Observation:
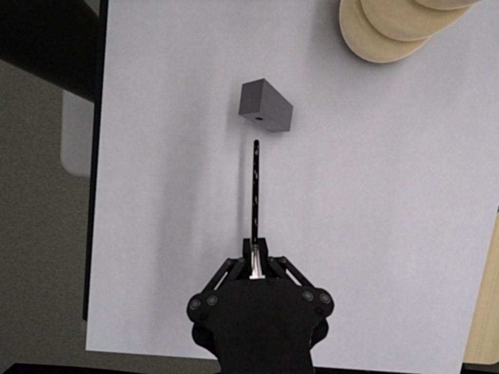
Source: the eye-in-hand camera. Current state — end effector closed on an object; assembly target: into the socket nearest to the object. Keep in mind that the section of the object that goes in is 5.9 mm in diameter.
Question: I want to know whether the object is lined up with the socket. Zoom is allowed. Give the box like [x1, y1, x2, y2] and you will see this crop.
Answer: [210, 100, 310, 200]
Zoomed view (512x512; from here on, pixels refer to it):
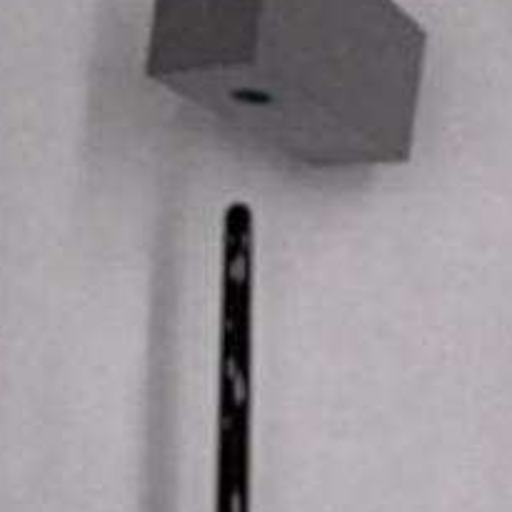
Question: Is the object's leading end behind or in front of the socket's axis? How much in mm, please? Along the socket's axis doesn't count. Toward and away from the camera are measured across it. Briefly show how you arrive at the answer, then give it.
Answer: Leading end at (238, 202), socket at (251, 96)
Gap along the axis ≈ 18.8 mm
Pushed straight in, it lands at (252, 97)
Its miss has a component of 0.6 px away from the viewer
Scale that way ≈ 1.77 px/mm
Offset = 0.6 / 1.77 = 0.3 mm
=> behind, 0.3 mm
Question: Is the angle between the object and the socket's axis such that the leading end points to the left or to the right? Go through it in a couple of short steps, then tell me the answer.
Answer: Leading end at (238, 202)
50 mm back along its center line: (233, 473)
If it were straight, that would be at (201, 471)
The difference has a component of 32.2 px to the right
At about 5.36 px/mm, that's 32.2 / 5.36 = 6.0 mm
Its back end leans asin(6.0 / 50) = 7° that way, so its leading end points to the left
=> left
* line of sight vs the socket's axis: 73°
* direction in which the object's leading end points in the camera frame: [0.01, -1.00, -0.09]
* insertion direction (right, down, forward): [0.13, -0.99, -0.07]
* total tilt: 7°
